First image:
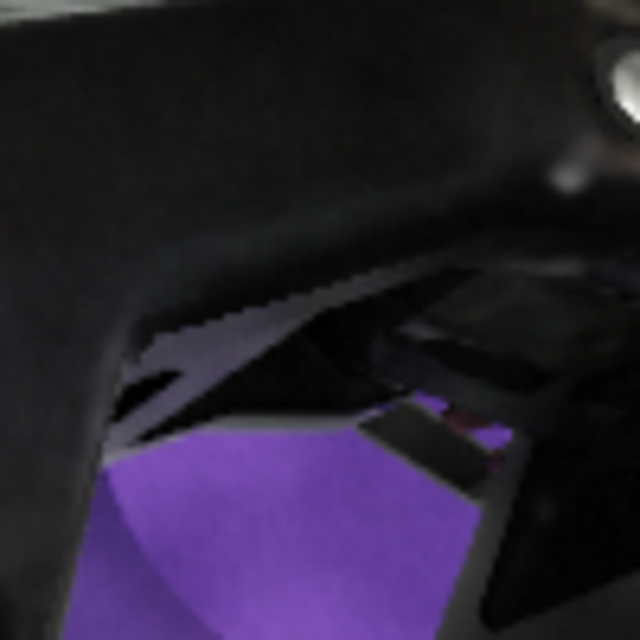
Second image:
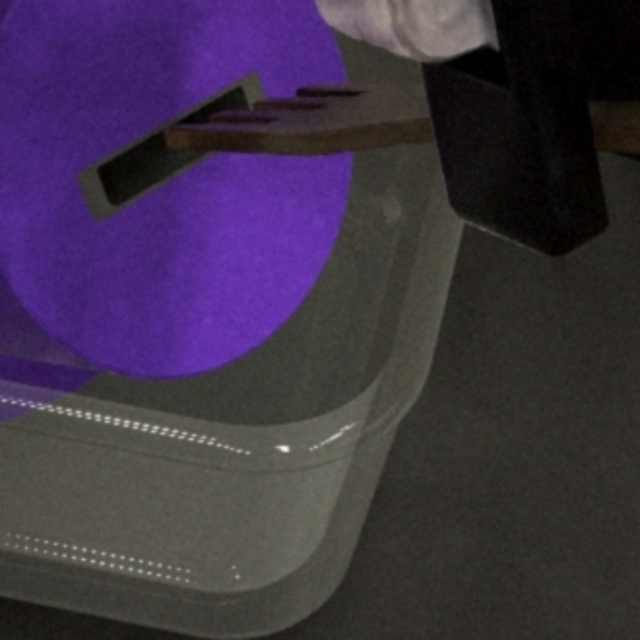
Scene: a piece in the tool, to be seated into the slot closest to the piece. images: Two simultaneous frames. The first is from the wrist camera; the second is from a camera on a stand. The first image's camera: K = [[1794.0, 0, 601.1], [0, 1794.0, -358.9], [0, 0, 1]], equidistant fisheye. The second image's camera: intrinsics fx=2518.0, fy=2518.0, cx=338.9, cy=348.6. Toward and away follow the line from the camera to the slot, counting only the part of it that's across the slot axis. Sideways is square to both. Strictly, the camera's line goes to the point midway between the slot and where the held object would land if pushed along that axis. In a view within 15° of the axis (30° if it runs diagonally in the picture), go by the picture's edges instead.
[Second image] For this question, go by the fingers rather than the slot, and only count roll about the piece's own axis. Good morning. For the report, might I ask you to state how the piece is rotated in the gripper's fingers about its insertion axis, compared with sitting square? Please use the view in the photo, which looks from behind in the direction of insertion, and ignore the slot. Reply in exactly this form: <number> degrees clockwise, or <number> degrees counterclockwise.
7.6 degrees clockwise

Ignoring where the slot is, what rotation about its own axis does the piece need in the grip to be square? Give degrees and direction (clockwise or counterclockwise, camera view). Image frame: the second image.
7.6° counterclockwise

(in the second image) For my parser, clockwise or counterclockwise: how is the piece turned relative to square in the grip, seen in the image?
clockwise

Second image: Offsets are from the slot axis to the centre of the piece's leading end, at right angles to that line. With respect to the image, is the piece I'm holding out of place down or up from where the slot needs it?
up

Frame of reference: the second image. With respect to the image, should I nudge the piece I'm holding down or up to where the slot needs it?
down

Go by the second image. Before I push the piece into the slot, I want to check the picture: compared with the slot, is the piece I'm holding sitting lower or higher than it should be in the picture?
higher

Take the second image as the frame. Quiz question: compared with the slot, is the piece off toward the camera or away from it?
Toward it

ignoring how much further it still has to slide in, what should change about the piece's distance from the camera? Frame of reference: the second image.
make it farther

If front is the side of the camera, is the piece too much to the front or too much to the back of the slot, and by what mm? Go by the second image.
Too much to the front, 1.9 mm.

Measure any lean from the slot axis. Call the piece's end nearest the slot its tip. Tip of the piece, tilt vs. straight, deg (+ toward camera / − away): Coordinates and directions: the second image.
-11.1°

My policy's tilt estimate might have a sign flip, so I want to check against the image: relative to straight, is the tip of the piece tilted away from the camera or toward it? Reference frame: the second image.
The tip is tilted away from the camera.

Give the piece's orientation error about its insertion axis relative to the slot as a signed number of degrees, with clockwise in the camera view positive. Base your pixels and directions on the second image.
9.6°
